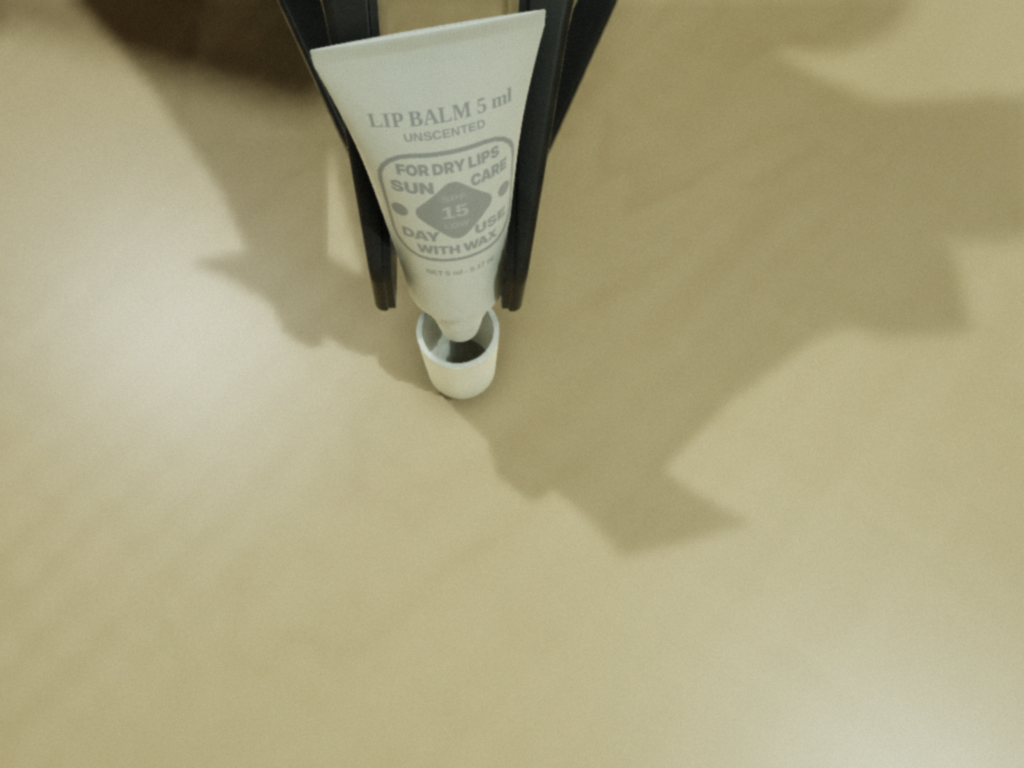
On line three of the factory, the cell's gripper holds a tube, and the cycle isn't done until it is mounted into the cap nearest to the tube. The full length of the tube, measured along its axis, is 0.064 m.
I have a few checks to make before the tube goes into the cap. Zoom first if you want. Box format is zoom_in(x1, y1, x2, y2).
zoom_in(340, 190, 560, 410)
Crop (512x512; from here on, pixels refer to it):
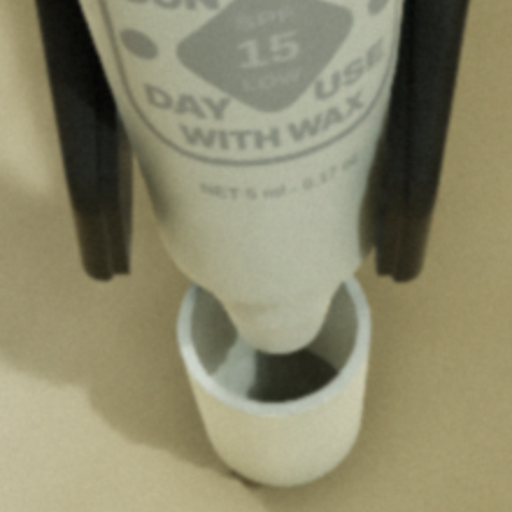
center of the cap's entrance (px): [274, 325]
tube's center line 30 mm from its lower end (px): [257, 83]
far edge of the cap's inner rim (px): [265, 251]
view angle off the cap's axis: 24.5°
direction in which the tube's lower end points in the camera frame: [-0.02, 0.42, 0.91]
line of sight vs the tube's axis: 29.0°
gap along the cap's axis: 1 mm
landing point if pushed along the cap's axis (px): [280, 323]
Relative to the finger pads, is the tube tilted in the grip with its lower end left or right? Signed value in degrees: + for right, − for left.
3.4
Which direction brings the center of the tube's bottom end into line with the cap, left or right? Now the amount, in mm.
0 mm
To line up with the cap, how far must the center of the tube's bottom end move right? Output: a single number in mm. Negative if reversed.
0
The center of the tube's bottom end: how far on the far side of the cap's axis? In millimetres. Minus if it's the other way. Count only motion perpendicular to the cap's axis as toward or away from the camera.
0
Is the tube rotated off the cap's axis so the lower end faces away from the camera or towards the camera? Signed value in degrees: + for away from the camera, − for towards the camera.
-4.2
